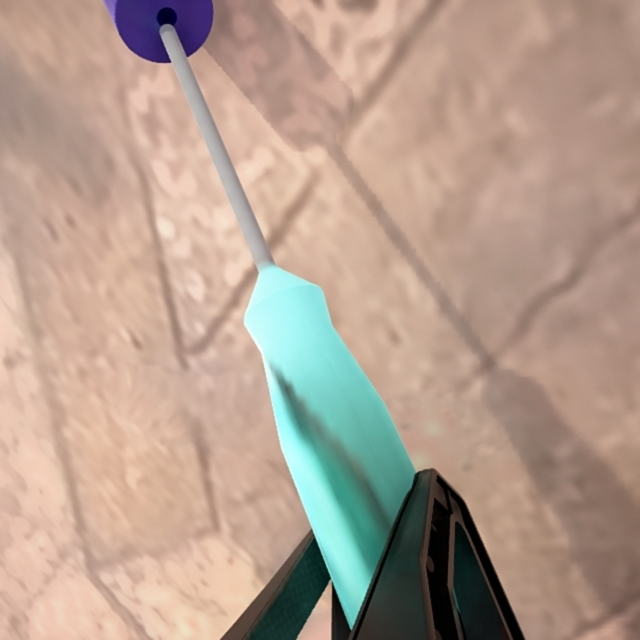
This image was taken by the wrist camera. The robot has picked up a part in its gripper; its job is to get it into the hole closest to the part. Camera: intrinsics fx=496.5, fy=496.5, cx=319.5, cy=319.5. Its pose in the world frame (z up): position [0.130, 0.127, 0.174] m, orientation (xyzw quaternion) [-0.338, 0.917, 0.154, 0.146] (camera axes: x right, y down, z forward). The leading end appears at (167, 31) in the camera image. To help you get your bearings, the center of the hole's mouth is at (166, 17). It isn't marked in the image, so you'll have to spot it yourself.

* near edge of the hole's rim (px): (161, 8)
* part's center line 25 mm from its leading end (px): (190, 85)
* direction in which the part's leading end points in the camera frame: [-0.39, -0.87, 0.30]
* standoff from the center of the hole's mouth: 3 mm
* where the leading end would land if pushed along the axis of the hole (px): (164, 25)

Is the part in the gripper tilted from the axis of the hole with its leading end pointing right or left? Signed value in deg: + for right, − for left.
5

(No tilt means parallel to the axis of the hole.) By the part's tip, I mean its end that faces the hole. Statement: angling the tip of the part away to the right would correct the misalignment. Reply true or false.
false

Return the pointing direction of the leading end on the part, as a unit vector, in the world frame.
[0.91, -0.29, -0.29]

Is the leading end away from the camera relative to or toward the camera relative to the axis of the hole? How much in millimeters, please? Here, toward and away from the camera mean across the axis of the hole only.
2 mm away

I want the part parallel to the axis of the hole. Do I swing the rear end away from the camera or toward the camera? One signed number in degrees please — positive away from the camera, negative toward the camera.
-4

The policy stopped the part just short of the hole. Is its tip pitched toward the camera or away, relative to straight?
Its tip is pitched toward the camera.

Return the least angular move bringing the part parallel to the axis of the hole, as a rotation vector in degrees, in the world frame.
[2, 1, 5]
